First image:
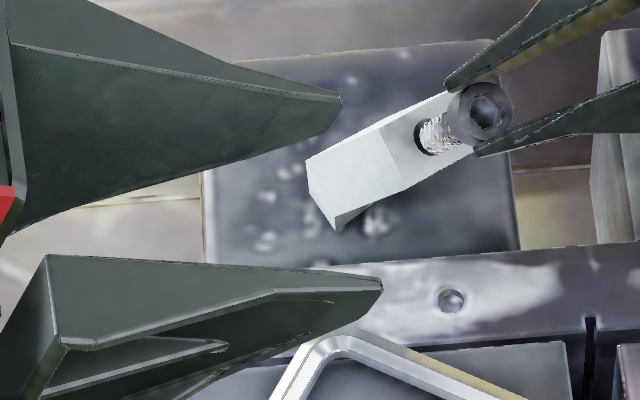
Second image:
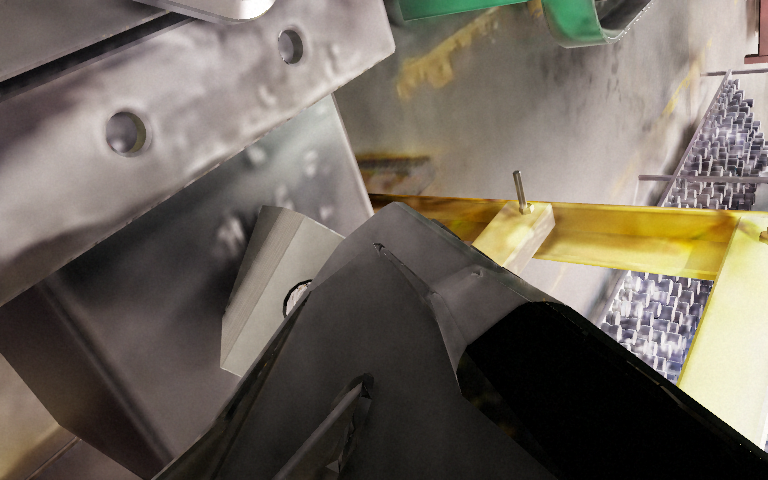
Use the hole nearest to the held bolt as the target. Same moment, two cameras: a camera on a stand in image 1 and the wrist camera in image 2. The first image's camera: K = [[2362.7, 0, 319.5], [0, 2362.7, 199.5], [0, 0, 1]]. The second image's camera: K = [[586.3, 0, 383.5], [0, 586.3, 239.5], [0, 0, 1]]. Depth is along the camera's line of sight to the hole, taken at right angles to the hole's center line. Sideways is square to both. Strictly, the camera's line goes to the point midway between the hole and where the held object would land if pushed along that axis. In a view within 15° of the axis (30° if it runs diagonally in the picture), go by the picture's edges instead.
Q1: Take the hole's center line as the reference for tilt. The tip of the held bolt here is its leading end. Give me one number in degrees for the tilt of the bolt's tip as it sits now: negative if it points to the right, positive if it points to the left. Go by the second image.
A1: +9°
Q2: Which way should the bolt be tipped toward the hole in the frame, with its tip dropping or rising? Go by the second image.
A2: rising
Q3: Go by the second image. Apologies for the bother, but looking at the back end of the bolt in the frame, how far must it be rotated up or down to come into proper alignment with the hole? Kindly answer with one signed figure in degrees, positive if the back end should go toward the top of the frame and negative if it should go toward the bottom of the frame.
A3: -11°
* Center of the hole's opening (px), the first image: (430, 137)
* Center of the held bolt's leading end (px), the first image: (435, 137)
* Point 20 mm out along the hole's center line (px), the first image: (467, 121)
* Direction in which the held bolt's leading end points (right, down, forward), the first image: [-0.25, 0.12, 0.96]
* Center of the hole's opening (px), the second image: (312, 308)
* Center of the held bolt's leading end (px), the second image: (311, 309)
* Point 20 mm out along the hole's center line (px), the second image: (330, 334)
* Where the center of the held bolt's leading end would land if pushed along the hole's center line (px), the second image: (309, 306)
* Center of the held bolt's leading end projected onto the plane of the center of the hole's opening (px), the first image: (430, 138)
